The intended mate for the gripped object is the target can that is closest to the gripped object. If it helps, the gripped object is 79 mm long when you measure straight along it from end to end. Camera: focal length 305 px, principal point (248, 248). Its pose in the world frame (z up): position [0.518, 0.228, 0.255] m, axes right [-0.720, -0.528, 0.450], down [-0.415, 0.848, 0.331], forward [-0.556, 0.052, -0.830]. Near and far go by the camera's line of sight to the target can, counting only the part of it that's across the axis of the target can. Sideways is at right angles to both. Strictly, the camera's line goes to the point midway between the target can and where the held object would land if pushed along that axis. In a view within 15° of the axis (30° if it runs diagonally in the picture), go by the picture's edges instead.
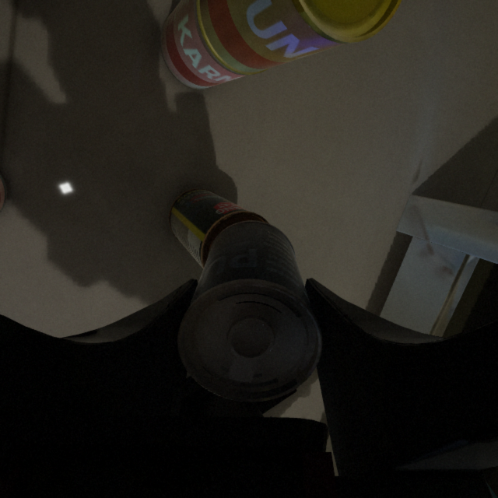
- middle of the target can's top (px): (241, 251)
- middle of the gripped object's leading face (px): (251, 262)
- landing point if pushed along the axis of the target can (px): (241, 254)
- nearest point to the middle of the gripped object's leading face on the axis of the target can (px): (250, 259)

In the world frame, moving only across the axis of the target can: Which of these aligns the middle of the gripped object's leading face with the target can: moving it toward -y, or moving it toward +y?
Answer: -y

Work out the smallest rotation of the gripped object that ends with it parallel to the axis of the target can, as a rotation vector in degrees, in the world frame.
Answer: [15, -23, 0]

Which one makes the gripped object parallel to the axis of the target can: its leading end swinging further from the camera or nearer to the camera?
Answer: nearer

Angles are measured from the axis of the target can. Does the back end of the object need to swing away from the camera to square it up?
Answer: Yes

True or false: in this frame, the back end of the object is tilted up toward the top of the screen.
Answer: False

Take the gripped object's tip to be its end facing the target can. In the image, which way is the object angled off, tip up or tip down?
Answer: Tip up

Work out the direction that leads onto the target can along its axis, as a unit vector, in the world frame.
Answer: [0.00, 0.00, -1.00]

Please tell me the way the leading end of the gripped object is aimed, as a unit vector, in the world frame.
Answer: [-0.39, -0.26, -0.88]
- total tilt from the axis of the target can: 28°
